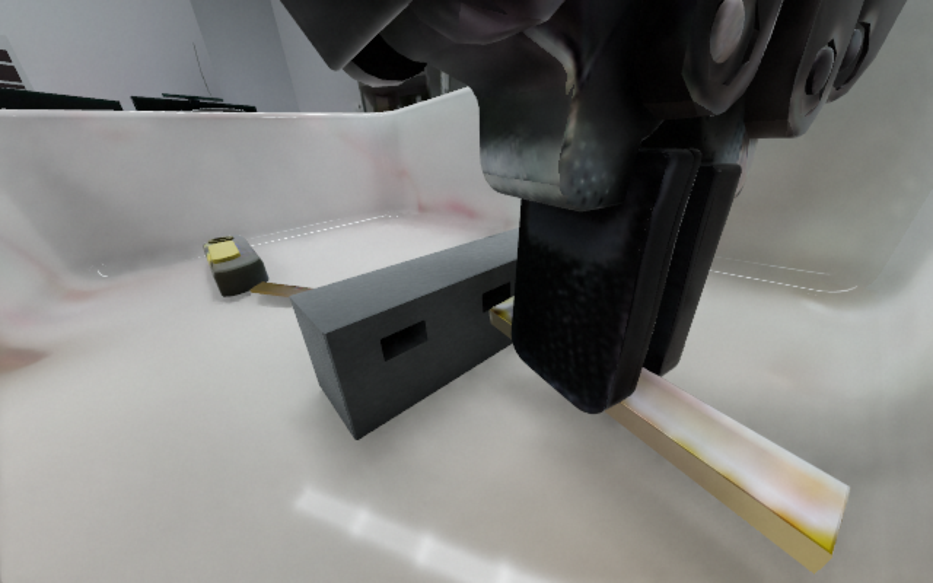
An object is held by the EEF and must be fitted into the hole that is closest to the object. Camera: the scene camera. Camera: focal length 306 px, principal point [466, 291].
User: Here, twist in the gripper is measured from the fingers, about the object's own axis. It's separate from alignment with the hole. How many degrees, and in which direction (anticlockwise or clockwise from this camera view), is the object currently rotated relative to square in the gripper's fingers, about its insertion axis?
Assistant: 11°, anticlockwise
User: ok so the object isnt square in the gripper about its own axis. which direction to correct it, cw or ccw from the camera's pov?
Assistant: cw
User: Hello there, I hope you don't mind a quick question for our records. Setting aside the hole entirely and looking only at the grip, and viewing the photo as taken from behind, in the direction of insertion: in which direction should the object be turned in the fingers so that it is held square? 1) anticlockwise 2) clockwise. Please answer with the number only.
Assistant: 2
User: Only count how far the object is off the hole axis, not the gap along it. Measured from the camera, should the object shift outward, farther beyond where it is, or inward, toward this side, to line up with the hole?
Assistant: Outward
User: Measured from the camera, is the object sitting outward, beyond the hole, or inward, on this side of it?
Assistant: Inward
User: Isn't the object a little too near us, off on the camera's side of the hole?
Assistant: Yes
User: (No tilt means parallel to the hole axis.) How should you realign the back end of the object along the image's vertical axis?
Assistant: Tilt it up
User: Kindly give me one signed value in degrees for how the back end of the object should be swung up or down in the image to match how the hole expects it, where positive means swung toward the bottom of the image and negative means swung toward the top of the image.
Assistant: -8°
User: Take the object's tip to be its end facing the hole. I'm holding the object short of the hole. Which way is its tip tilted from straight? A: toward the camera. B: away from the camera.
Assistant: B
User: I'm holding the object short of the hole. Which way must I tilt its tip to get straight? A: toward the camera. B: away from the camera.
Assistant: A
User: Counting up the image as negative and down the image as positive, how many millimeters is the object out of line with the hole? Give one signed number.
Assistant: +2.0 mm
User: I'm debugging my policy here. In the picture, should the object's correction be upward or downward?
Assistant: Upward
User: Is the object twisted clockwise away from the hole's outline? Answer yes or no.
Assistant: No
